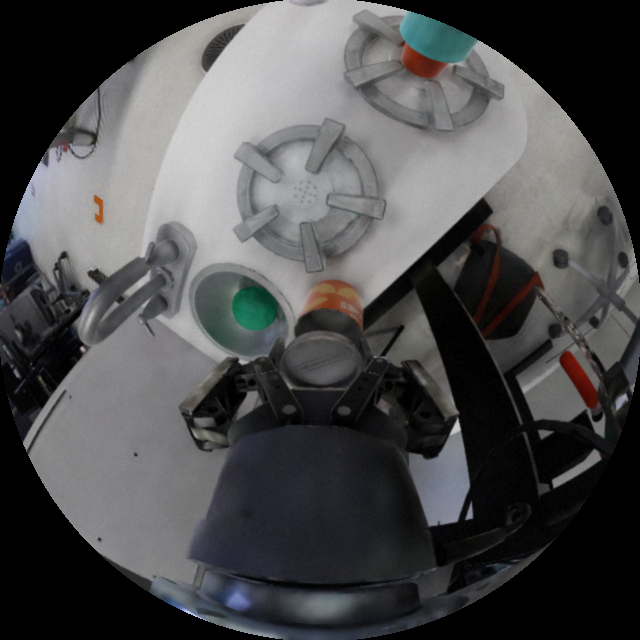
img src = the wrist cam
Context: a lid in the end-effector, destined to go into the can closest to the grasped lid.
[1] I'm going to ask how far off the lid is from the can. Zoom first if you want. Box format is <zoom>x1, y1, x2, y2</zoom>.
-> <zoom>220, 290, 350, 420</zoom>
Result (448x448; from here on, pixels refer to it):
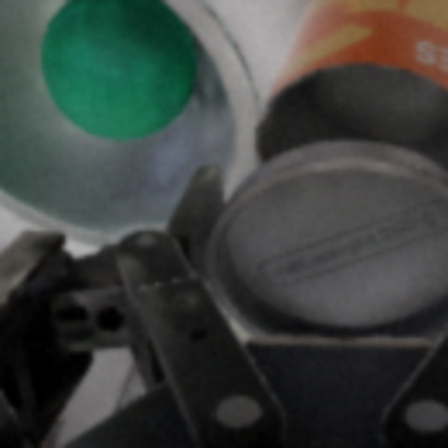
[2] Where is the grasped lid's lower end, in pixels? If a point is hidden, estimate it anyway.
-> [350, 244]
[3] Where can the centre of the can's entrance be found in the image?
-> [371, 162]
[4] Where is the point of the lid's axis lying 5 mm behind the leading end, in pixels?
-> [349, 259]
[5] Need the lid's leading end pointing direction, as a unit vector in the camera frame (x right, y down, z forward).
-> [0.01, -0.55, 0.84]
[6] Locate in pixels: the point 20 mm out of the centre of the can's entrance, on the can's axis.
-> [360, 214]
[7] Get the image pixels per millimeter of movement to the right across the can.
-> 3.7
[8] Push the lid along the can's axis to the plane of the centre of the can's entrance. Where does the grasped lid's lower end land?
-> [370, 152]
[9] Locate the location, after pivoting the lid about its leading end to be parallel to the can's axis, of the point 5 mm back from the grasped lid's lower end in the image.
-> [346, 260]
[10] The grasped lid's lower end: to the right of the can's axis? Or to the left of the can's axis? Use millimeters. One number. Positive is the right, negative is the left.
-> -1.0
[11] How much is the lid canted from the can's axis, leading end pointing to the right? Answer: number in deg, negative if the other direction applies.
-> -8
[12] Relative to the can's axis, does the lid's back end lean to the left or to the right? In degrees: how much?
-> 8° right
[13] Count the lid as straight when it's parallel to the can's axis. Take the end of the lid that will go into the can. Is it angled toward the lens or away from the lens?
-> Away from the lens
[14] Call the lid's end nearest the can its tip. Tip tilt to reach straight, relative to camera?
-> 5° toward the camera.
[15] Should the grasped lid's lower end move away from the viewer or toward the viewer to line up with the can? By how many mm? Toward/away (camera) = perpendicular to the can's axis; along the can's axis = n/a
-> 3.5 mm away
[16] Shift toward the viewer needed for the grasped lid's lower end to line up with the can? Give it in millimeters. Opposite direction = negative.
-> -3.5
